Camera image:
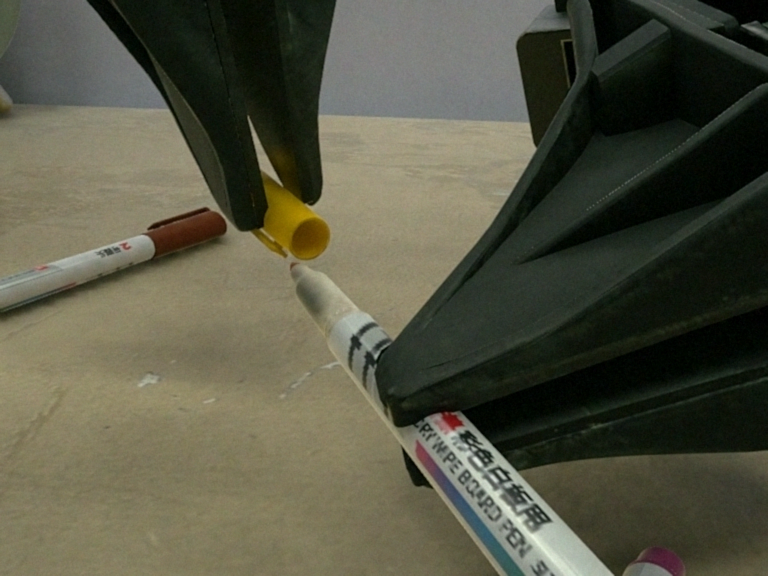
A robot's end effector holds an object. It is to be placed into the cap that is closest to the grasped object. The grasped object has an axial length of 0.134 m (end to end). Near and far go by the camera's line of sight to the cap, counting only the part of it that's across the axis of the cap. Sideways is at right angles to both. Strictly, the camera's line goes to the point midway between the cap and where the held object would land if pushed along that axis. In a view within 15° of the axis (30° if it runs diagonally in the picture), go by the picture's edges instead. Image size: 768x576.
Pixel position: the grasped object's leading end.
(292, 264)

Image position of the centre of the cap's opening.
(309, 239)

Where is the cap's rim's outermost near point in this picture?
(297, 227)

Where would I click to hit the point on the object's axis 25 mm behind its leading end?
(334, 313)

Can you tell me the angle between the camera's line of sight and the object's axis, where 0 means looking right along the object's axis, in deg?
30.4°

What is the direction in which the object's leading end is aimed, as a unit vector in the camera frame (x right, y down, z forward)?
[-0.42, -0.41, 0.81]

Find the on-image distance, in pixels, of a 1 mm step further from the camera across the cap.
3.6

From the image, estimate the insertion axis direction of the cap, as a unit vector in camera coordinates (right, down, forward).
[-0.51, -0.42, 0.75]

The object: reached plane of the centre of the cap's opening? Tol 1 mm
no

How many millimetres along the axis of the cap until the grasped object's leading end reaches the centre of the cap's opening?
7 mm

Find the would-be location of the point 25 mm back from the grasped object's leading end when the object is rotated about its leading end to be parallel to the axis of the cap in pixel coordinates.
(346, 314)

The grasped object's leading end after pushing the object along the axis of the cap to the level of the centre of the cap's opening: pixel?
(279, 252)

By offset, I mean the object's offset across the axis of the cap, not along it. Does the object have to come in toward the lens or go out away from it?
out

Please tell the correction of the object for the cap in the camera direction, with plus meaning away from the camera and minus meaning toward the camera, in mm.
+4 mm

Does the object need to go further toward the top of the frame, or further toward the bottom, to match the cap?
Further toward the top

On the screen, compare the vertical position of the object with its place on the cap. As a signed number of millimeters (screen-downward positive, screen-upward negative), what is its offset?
+7 mm

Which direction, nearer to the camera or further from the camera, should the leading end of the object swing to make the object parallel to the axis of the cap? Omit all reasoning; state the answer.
nearer

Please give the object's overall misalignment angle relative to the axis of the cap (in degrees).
6.5°
